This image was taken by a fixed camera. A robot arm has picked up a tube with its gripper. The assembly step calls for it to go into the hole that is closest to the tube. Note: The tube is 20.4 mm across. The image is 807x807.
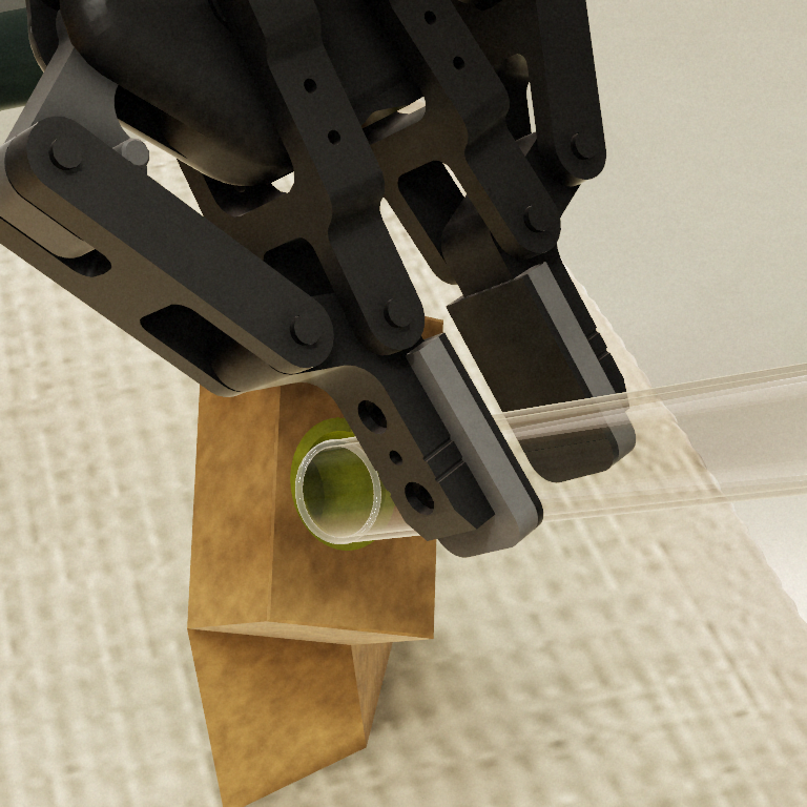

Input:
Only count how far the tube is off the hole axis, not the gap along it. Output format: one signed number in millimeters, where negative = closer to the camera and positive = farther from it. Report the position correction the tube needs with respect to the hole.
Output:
8.6
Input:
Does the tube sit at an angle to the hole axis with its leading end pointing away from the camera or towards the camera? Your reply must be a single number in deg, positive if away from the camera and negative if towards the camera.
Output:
+0.8
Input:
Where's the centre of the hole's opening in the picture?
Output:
(344,483)
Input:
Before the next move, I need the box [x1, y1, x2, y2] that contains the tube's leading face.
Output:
[293, 439, 378, 544]
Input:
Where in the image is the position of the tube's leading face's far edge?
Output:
(377,485)
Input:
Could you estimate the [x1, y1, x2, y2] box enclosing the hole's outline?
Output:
[301, 430, 385, 537]
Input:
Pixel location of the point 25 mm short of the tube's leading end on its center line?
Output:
(417,481)
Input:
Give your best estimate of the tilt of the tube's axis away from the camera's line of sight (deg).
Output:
37.1
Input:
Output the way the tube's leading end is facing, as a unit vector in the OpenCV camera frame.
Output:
[-0.62, 0.11, 0.78]
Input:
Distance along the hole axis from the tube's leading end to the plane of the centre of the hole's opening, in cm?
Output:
0.82 cm
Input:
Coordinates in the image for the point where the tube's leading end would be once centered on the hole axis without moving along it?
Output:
(369,479)
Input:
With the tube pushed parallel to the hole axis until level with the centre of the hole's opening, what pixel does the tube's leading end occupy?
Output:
(311,496)
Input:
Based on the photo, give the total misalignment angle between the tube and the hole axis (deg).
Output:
1.2
